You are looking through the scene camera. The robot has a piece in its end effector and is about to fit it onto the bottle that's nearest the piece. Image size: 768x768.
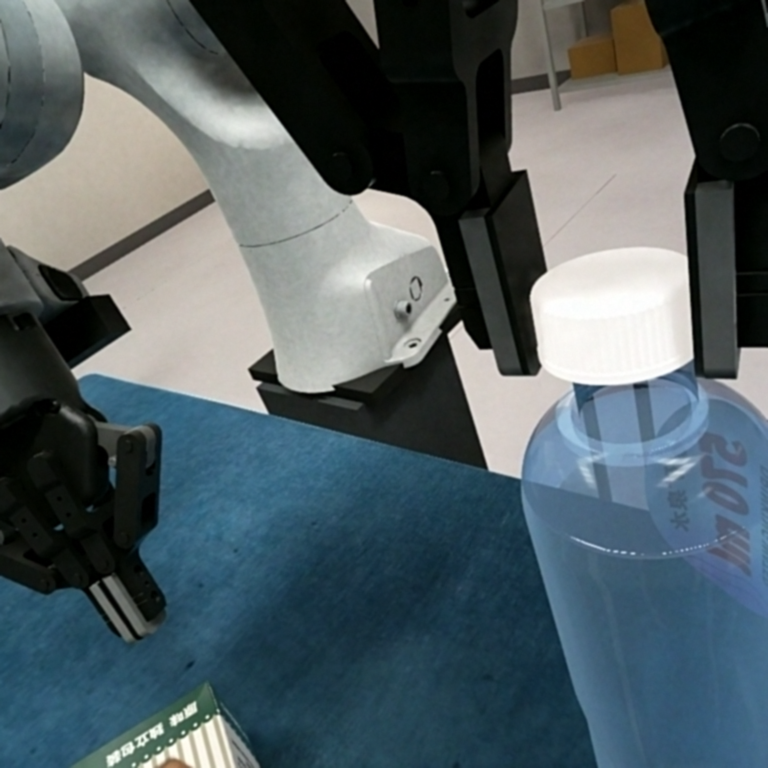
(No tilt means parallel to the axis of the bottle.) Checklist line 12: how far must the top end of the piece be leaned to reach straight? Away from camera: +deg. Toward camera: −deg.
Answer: -5°
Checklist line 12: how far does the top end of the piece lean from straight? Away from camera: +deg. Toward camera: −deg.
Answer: 5°
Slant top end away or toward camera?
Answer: toward
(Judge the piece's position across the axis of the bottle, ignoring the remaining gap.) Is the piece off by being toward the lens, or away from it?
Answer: Toward the lens, 2.1 mm.
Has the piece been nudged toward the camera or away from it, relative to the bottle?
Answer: Toward it
